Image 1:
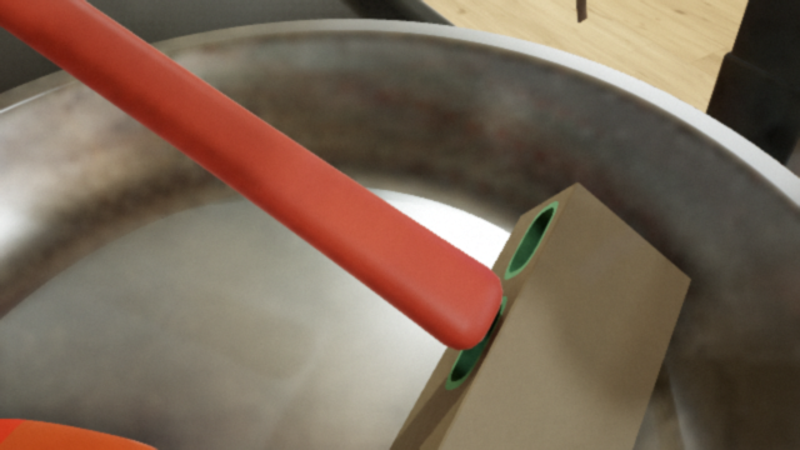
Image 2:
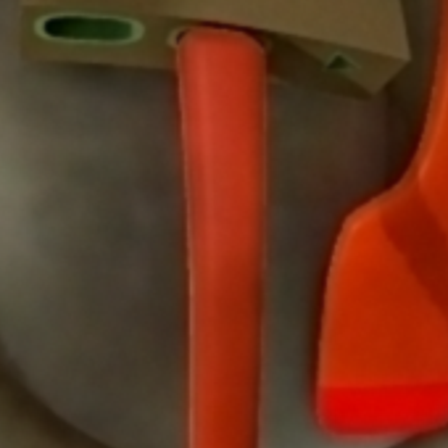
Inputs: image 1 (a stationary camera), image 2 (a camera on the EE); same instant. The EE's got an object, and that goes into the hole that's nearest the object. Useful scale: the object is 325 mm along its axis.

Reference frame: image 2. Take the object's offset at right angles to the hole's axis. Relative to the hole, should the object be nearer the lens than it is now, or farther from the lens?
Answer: Farther

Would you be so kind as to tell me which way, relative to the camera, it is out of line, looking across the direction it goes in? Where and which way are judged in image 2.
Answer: Toward the camera

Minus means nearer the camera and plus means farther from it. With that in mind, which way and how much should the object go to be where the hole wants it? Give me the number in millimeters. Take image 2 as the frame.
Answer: +7.5 mm

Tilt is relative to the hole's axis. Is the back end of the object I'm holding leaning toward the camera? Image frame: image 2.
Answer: No.

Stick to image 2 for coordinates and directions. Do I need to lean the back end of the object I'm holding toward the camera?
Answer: Yes.
